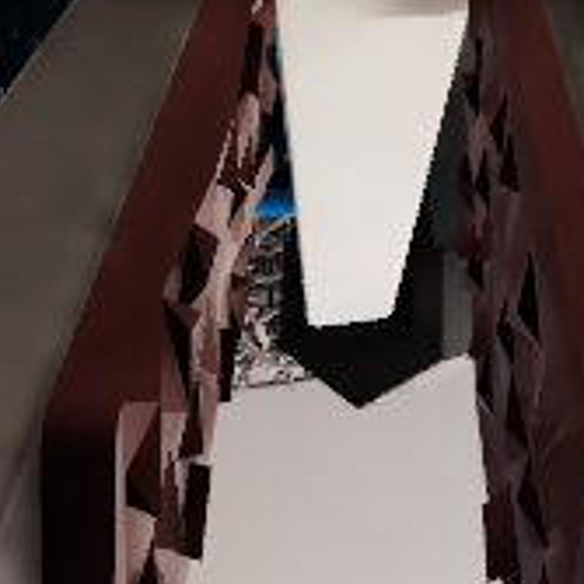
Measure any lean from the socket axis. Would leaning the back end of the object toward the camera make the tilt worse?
Yes
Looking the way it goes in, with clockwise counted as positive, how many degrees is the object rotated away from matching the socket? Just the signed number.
-11
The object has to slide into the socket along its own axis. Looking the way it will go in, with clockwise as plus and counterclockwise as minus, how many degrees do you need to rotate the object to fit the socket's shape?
+11°
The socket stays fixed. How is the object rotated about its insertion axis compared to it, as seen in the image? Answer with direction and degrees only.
counterclockwise 11 degrees
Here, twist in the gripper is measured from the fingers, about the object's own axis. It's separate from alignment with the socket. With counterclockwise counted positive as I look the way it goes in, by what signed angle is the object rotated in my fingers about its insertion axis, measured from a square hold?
10°
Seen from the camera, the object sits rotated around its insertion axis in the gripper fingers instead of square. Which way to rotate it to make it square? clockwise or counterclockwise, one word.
clockwise
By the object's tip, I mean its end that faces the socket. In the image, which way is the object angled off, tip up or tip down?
Tip down
